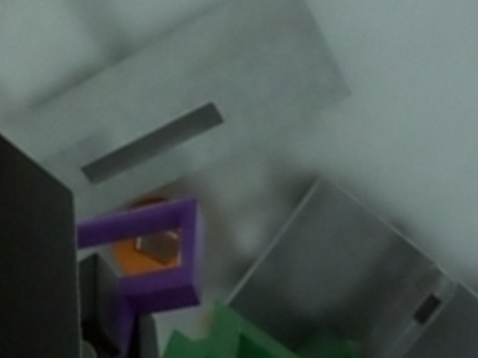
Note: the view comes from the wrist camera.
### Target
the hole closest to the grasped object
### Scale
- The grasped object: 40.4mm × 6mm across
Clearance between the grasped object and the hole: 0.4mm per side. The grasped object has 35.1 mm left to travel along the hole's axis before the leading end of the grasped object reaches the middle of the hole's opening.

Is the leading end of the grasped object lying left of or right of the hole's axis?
Left
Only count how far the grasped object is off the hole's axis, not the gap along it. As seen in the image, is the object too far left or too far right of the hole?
Too far left
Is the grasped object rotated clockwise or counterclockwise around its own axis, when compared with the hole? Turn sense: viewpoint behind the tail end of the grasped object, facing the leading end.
Clockwise
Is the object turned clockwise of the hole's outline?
Yes.
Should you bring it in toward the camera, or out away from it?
Out away from it
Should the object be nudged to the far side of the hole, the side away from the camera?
Yes
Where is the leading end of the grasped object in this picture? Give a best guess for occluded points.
[111, 221]
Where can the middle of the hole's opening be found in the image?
[149, 145]
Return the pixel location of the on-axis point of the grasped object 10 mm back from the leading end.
[104, 252]
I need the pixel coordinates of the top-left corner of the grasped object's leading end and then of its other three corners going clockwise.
[26, 230], [195, 191], [202, 210], [36, 246]
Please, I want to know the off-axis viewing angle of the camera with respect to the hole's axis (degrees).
31°
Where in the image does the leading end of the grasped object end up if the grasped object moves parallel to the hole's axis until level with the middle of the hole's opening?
[126, 138]
